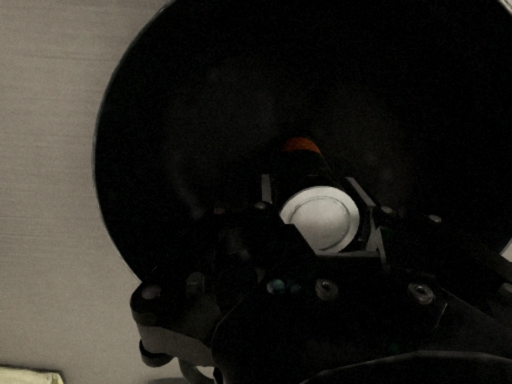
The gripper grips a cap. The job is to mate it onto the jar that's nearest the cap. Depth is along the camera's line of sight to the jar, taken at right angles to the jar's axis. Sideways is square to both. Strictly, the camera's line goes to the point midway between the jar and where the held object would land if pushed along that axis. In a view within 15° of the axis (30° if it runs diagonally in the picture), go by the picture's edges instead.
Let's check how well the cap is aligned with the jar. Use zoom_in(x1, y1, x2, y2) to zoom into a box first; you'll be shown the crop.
zoom_in(210, 110, 380, 280)
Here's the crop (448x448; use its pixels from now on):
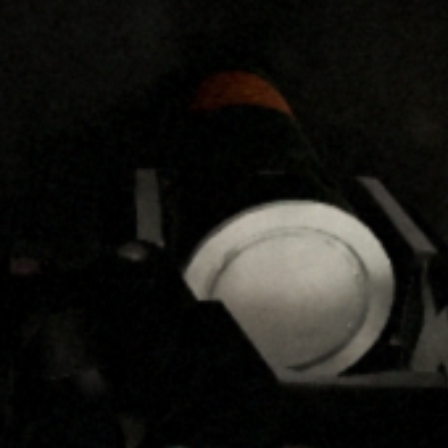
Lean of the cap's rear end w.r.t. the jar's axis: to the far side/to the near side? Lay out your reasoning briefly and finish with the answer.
If it were straight, the cap would be seen about 33° from end-on
It's seen about 30° from end-on
Its rear end leans 33 - 30 = 3° to the near side, so its leading end points to the far side
=> near side
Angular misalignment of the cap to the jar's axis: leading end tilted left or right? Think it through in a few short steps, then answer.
Leading end at [268, 266]
10 mm back along its center line: [279, 290]
If it were straight, that would be at [276, 293]
The difference has a component of 3.4 px right
At about 5.38 px/mm, that's 3.4 / 5.38 = 0.6 mm
Its rear end leans asin(0.6 / 10) = 3° that way, so its leading end points left
=> left
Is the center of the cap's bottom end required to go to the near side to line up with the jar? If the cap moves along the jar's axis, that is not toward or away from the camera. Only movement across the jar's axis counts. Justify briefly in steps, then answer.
Leading end at [268, 266], jar at [264, 241]
Gap along the axis ≈ 20.7 mm
Pushed straight on, it lands at [253, 217]
Its miss has a component of 26.1 px to the near side
Scale that way ≈ 3.78 px/mm
Offset = 26.1 / 3.78 = 6.9 mm
=> no
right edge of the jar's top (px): [342, 218]
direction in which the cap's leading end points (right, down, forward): [-0.02, -0.40, 0.91]
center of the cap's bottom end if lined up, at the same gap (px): [280, 292]
